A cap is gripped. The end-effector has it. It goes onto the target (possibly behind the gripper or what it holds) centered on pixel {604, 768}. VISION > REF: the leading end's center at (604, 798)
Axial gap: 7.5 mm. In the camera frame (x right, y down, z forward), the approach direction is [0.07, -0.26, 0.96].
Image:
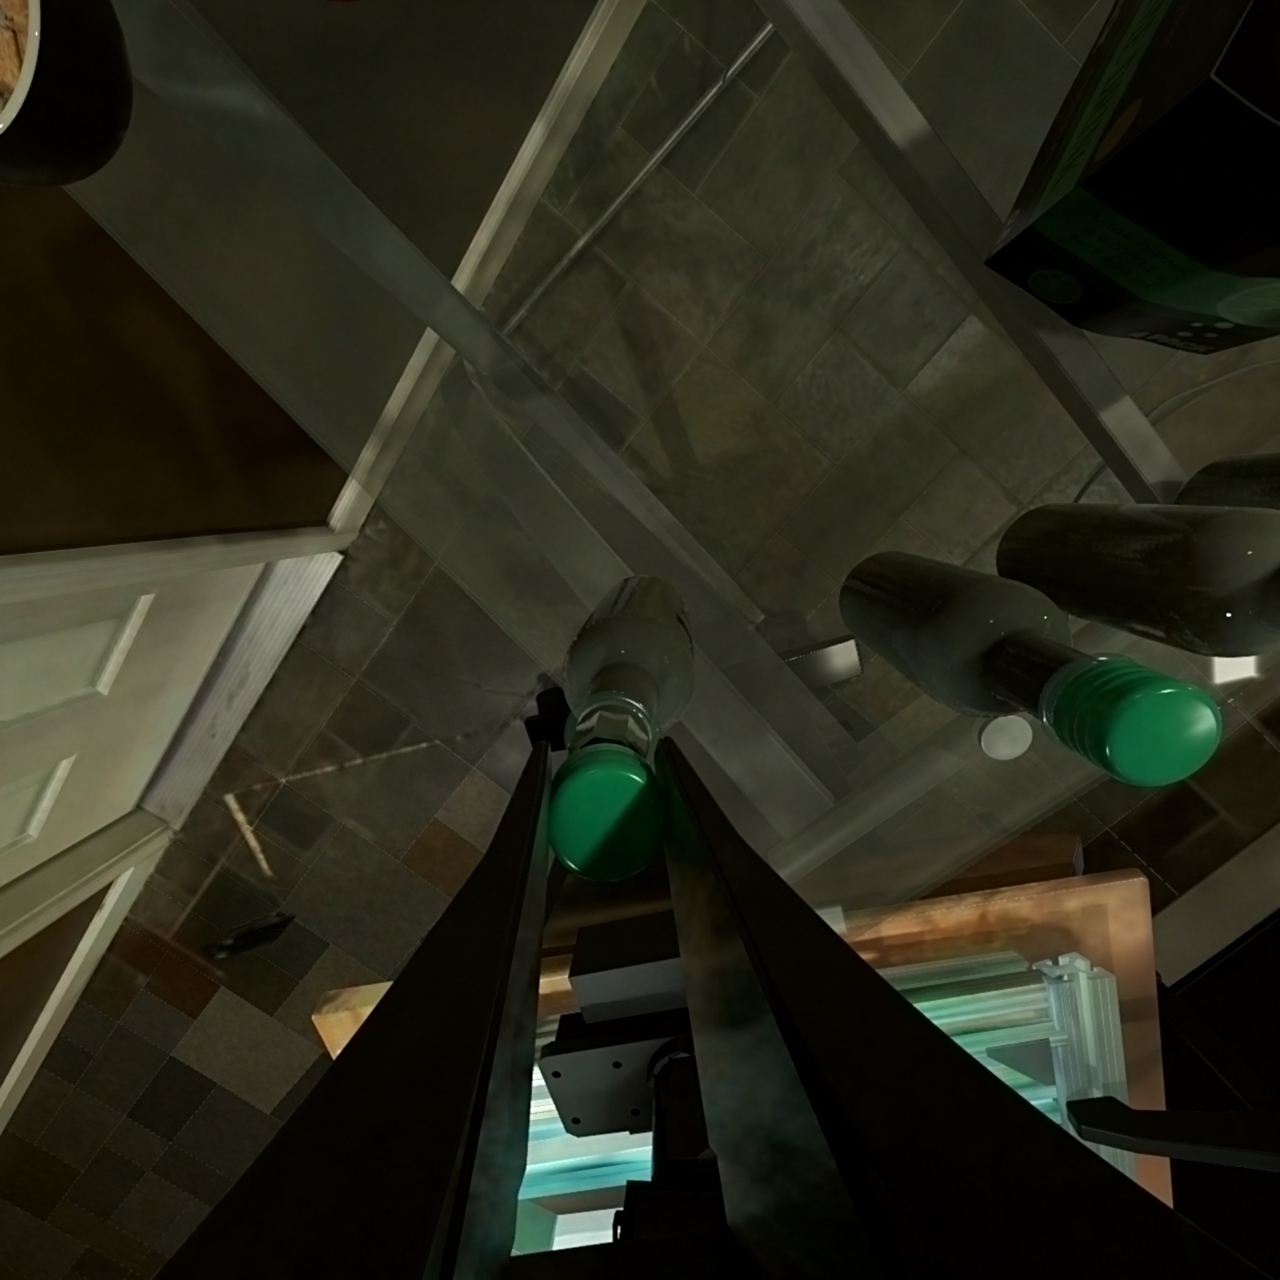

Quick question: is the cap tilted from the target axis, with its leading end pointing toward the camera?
no

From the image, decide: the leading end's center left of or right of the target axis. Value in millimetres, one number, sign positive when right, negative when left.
+1.7

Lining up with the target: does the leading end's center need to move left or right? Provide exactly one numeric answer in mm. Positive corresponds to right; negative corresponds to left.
-1.7

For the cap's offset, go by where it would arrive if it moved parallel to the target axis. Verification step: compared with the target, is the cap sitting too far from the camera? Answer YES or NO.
YES

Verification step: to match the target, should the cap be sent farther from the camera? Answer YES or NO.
NO

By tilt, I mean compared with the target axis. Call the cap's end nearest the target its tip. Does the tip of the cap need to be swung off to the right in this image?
Yes.

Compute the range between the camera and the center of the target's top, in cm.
13.6 cm

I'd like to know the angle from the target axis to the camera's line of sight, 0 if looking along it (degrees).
29°

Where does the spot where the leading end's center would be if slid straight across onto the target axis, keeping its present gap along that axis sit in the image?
(600, 784)

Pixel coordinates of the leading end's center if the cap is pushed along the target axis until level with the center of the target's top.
(608, 781)

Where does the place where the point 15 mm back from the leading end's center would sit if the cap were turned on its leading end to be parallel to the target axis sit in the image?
(595, 837)
